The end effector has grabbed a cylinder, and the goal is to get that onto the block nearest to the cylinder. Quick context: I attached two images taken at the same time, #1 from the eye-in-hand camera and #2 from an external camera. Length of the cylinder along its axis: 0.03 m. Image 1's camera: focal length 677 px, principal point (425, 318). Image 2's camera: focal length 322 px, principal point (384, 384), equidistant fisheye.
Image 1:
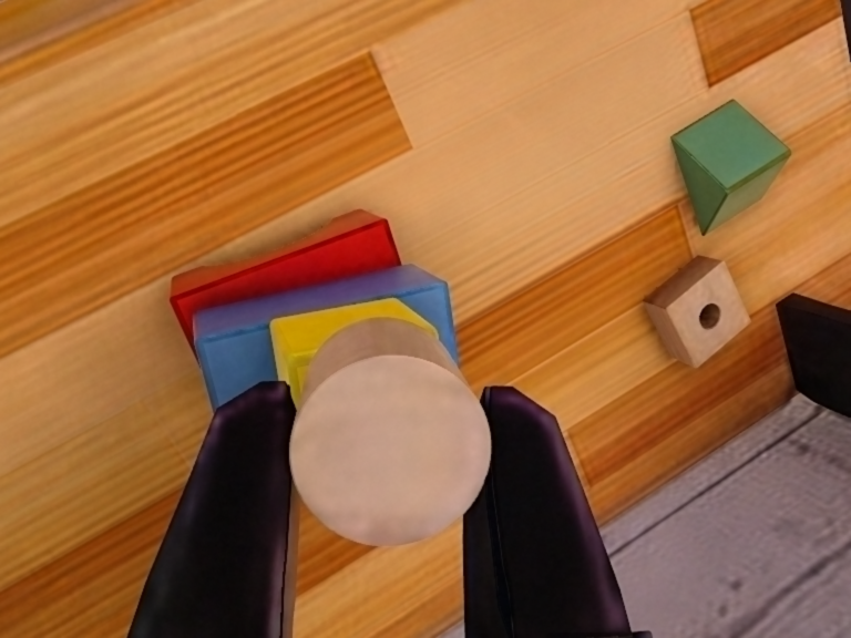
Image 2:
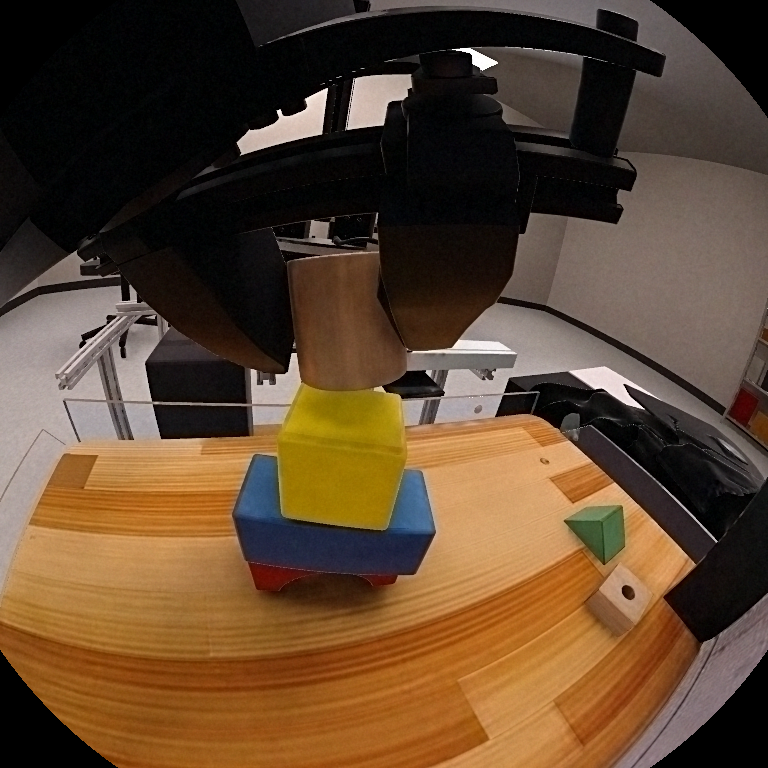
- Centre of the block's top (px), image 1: (374, 411)
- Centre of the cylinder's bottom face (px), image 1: (382, 392)
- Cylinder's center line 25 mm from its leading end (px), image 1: (390, 441)
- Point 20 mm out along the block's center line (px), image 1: (404, 455)
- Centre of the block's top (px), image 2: (347, 411)
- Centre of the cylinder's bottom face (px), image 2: (353, 371)
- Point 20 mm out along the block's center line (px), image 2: (357, 337)
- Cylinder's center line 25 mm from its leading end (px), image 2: (345, 275)
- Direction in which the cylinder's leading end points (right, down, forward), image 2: [0.05, 0.93, 0.37]
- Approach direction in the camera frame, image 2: [-0.16, 0.88, 0.45]
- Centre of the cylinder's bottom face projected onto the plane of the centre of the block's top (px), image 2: (350, 397)
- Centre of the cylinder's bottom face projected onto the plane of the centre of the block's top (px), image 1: (370, 378)
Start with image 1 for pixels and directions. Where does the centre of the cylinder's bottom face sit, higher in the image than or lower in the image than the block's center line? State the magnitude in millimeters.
Higher, 7 mm
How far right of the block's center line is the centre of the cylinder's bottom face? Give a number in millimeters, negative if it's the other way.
-1
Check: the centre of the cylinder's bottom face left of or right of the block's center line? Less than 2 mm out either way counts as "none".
none
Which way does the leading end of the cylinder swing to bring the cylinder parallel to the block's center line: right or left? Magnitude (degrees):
Left, 13°
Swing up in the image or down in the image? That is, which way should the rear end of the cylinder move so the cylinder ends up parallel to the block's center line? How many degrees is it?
Down, 5°
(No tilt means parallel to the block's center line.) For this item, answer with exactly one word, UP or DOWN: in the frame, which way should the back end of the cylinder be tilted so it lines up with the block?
DOWN
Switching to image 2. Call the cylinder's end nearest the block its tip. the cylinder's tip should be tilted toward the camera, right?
no
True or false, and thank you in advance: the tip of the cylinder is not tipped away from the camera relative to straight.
True
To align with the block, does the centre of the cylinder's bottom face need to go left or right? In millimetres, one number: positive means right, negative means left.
0
